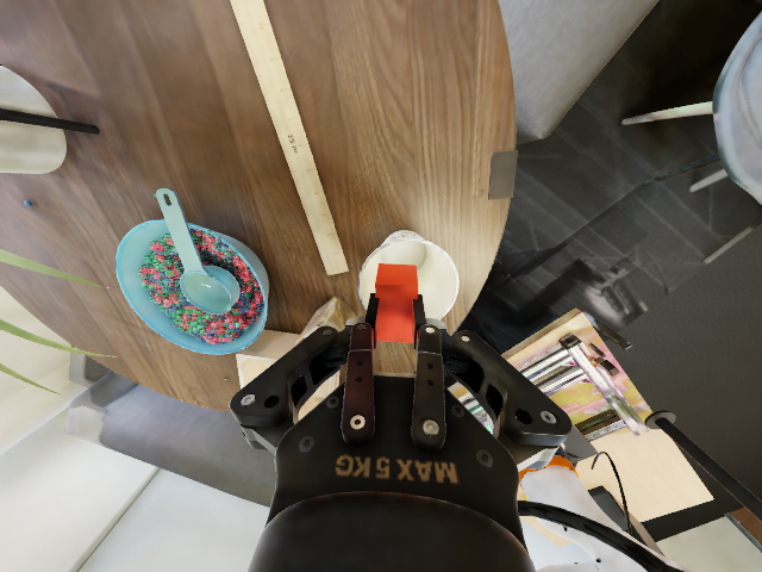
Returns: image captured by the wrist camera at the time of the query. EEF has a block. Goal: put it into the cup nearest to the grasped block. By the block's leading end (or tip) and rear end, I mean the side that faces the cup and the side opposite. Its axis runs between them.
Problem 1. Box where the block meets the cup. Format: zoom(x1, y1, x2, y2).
zoom(240, 180, 470, 410)
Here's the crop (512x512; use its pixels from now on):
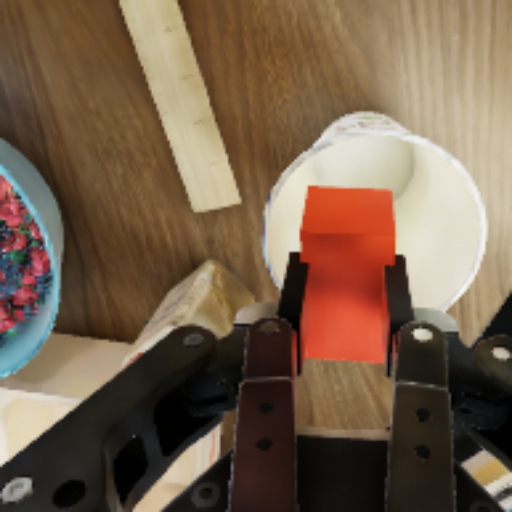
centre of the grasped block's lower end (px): [348, 252]
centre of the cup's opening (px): [372, 241]
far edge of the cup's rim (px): [376, 330]
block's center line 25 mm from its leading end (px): [347, 296]
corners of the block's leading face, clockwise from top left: [307, 185], [392, 186], [383, 309], [311, 307]
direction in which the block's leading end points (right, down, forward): [0.07, -0.57, 0.82]
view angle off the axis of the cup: 24°
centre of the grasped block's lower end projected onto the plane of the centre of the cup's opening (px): [348, 242]
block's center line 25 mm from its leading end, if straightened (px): [348, 284]

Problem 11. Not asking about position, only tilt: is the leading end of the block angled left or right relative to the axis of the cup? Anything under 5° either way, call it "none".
none

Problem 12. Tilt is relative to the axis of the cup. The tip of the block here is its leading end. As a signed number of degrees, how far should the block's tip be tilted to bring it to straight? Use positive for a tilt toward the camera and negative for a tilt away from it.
-11°
